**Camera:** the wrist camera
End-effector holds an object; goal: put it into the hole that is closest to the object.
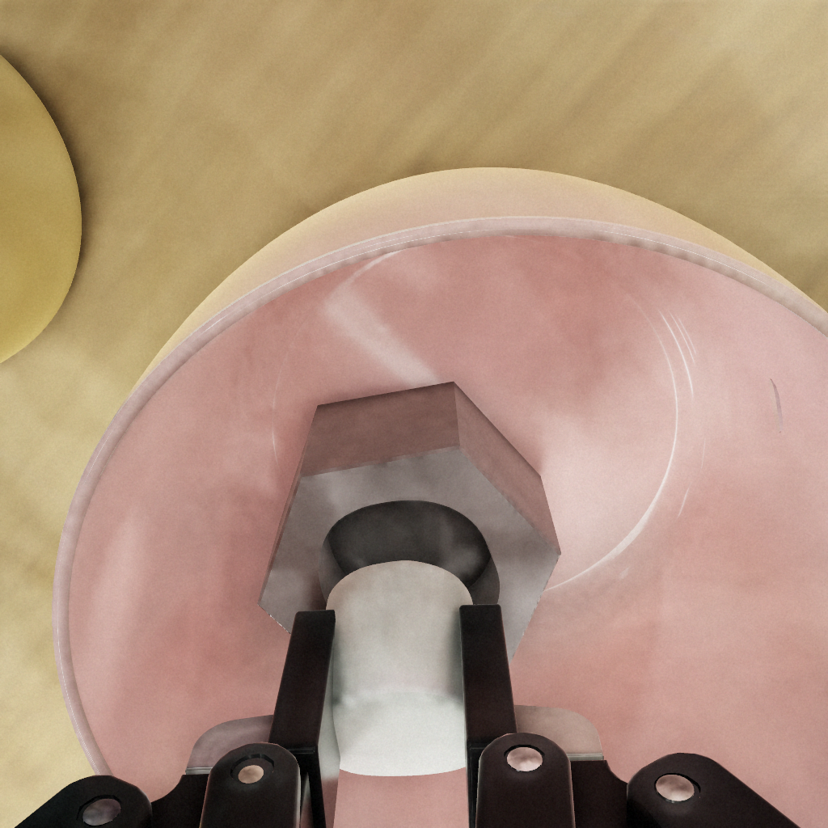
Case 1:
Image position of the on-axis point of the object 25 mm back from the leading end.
(402, 723)

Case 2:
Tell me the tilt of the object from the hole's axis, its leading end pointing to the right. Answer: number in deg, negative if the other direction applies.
-1

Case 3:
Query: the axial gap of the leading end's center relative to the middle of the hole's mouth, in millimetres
4 mm

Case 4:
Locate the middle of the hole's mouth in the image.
(407, 580)

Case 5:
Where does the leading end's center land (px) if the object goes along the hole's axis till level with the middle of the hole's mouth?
(402, 591)

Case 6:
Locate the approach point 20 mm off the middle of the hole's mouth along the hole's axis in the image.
(406, 644)

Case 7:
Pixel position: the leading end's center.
(401, 603)

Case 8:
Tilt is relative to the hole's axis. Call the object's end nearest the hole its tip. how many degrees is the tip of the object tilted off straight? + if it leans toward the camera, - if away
+19°

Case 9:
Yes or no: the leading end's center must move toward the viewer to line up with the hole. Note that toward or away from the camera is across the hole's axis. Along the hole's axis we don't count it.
Yes

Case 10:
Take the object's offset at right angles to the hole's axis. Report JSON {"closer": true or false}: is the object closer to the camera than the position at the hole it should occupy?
{"closer": false}

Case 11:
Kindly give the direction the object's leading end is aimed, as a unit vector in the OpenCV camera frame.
[-0.01, -0.66, 0.75]

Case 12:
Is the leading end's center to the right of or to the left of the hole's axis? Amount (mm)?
Left, 1 mm

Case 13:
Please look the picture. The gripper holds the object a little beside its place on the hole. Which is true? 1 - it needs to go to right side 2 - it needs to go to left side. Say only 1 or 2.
1
